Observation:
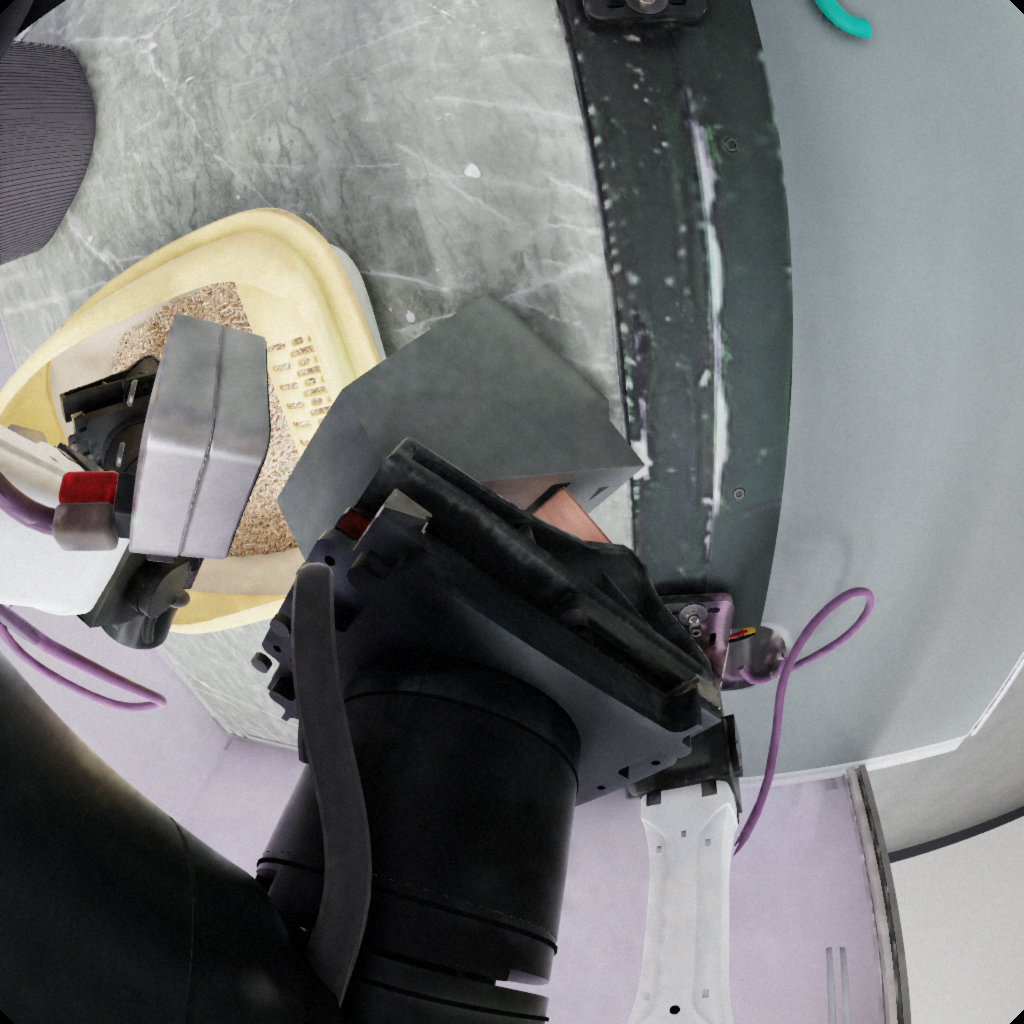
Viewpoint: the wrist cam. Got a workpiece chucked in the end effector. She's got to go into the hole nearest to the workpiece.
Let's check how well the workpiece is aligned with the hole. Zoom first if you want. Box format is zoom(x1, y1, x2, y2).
zoom(490, 450, 610, 570)
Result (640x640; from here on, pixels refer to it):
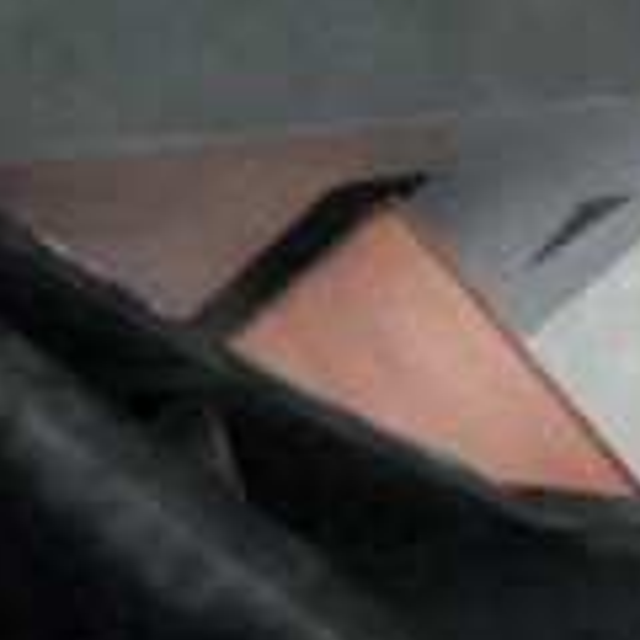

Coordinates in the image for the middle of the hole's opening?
[270, 284]

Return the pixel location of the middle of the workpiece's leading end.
[285, 307]

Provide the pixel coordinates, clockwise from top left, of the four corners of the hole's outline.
[100, 399], [334, 185], [437, 171], [214, 371]

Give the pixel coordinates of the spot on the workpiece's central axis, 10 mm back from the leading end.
[364, 401]

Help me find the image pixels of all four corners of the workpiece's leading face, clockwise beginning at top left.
[146, 401], [392, 189], [415, 218], [185, 415]

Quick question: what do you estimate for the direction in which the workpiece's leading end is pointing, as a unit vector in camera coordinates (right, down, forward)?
[-0.62, -0.75, 0.22]

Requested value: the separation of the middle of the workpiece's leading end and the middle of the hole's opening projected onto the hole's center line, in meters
0.002 m

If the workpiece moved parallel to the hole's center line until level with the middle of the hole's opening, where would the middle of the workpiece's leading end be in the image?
[270, 285]

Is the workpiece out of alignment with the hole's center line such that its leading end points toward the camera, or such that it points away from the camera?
toward

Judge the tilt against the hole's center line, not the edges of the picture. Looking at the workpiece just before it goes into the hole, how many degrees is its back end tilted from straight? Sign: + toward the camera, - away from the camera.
-2°

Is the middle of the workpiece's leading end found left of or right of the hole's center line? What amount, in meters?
0.000 m

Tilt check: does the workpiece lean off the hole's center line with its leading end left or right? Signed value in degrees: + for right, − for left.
-5

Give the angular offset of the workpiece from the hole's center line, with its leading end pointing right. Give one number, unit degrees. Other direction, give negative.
-5

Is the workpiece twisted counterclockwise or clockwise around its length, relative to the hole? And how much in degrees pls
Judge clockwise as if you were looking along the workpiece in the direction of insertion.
clockwise, 23 degrees
